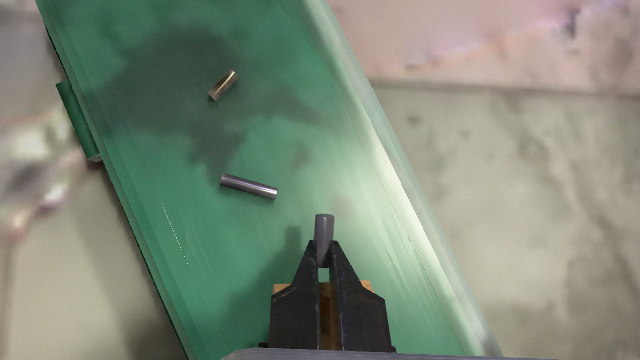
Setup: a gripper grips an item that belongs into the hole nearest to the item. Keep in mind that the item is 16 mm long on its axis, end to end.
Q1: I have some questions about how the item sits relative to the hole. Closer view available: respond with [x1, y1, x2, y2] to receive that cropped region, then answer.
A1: [240, 190, 410, 360]
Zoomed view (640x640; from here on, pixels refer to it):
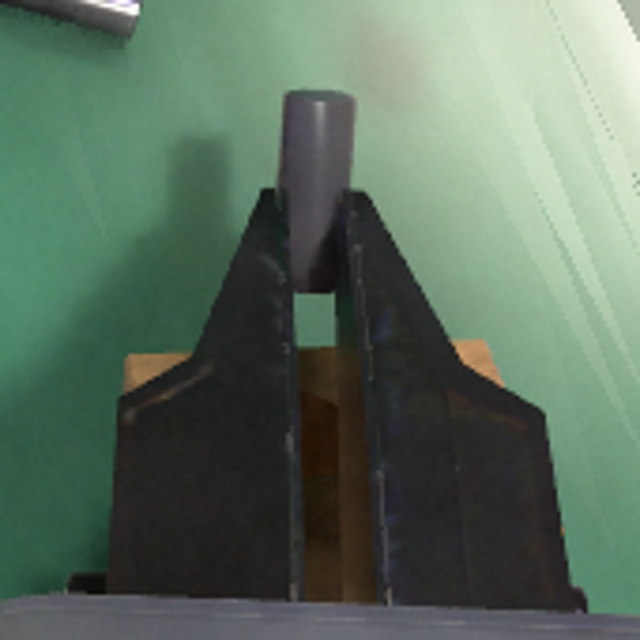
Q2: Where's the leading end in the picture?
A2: [307, 285]
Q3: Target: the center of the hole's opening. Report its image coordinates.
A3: [290, 433]
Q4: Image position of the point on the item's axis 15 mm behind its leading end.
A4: [319, 100]
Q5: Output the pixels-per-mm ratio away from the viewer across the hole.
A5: 8.0
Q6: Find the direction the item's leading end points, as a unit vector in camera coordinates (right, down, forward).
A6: [-0.06, 0.99, 0.16]
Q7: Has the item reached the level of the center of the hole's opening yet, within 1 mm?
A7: No
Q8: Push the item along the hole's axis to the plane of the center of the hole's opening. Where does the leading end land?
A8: [298, 371]
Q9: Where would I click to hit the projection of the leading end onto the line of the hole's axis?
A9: [299, 346]
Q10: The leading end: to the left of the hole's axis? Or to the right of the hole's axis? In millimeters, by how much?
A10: Right, 0.2 mm
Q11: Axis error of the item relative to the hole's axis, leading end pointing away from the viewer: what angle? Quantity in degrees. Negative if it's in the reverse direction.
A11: -17.7
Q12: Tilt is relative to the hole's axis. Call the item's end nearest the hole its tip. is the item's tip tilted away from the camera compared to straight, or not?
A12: no
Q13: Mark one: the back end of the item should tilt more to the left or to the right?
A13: right
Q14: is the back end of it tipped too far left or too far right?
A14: left
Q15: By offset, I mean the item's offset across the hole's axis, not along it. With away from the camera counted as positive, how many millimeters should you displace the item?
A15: -8.2 mm
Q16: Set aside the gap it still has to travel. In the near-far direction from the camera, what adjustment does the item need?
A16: Move it nearer the camera.
